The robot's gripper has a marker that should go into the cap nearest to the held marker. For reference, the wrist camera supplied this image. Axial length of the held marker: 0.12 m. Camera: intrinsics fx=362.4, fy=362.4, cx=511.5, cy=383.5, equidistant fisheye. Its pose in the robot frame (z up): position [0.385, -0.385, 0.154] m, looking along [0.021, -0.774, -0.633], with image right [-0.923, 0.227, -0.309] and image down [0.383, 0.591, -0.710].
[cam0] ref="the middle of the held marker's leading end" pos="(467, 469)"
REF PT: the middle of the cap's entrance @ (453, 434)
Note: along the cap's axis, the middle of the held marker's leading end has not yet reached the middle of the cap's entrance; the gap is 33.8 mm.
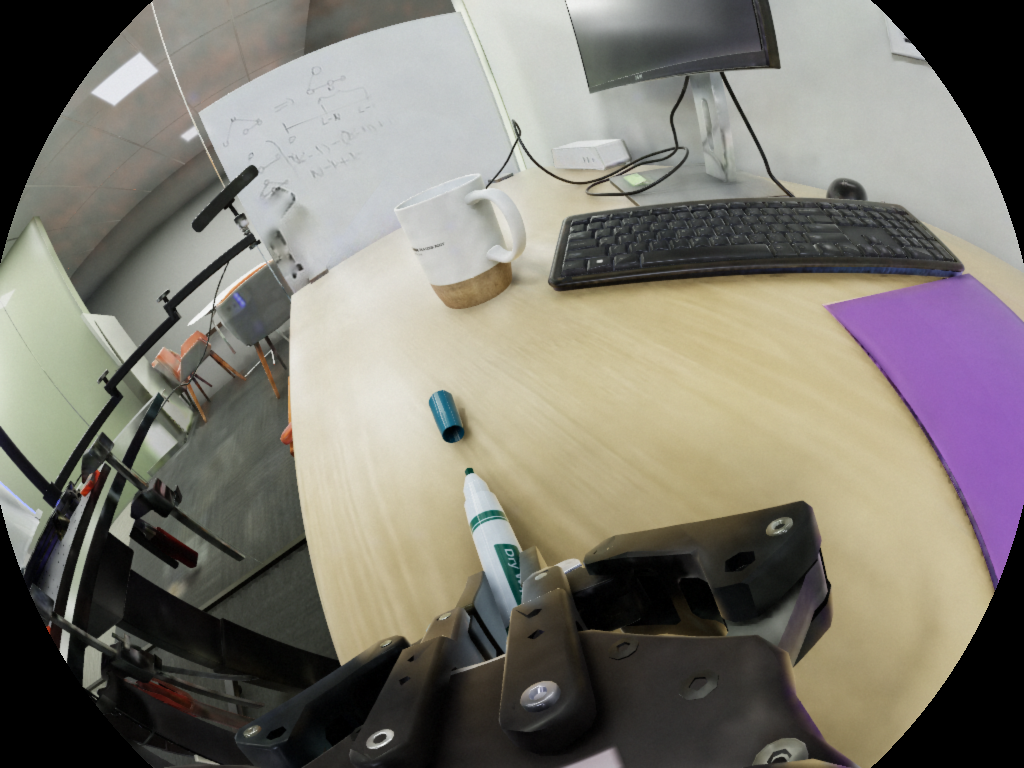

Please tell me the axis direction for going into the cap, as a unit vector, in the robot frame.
[0.15, -0.99, -0.01]
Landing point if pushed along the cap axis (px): (451, 429)
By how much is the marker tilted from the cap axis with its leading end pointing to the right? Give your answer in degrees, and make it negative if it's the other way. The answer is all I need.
1
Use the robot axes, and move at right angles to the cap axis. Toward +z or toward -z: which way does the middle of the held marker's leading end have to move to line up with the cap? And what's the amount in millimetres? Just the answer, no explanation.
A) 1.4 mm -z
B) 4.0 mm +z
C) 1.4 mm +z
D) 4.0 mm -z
D
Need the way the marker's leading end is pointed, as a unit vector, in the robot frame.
[0.13, -0.99, -0.06]
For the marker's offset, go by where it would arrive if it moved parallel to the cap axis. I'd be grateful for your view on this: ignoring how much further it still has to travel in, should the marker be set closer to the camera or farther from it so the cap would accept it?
farther
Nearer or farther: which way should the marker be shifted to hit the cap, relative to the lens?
Farther
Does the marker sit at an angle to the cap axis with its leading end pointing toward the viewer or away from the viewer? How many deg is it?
Away, 3 deg
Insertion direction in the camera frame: [-0.36, -0.52, 0.77]
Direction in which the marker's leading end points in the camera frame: [-0.33, -0.49, 0.81]
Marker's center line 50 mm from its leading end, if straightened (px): (500, 547)
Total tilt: 3 deg
